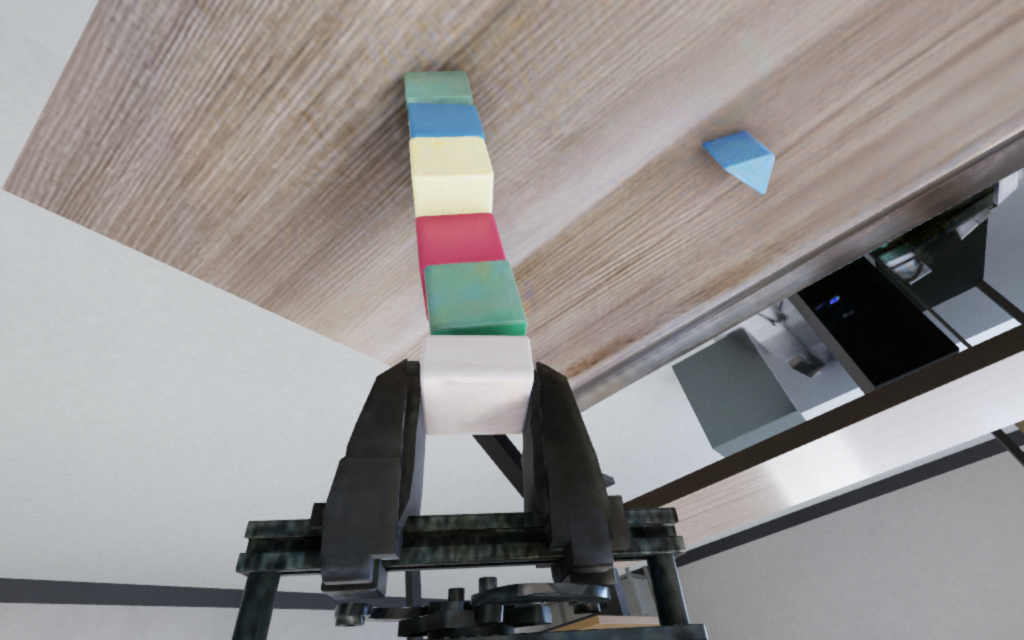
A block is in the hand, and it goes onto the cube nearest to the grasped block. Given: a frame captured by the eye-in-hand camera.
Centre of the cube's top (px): (479, 356)
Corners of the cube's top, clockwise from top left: (429, 330), (529, 321), (520, 378), (435, 388)
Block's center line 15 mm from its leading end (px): (475, 409)
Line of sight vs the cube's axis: 53°
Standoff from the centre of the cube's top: 8 mm
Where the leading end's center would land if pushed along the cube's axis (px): (471, 345)
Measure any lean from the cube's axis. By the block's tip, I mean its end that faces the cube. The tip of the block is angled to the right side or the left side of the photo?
It is angled to the right side.
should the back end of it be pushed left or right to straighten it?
right
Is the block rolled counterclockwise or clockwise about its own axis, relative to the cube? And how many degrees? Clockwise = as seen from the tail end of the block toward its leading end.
Clockwise, 1°
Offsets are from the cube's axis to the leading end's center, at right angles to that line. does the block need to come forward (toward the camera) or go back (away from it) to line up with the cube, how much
back, 6 mm
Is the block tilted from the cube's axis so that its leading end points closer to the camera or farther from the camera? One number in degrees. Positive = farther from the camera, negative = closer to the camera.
0
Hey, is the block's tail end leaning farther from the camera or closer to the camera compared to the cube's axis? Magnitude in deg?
0°
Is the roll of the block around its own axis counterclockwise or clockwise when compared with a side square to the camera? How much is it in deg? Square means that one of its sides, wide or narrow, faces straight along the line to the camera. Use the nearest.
Clockwise, 2°
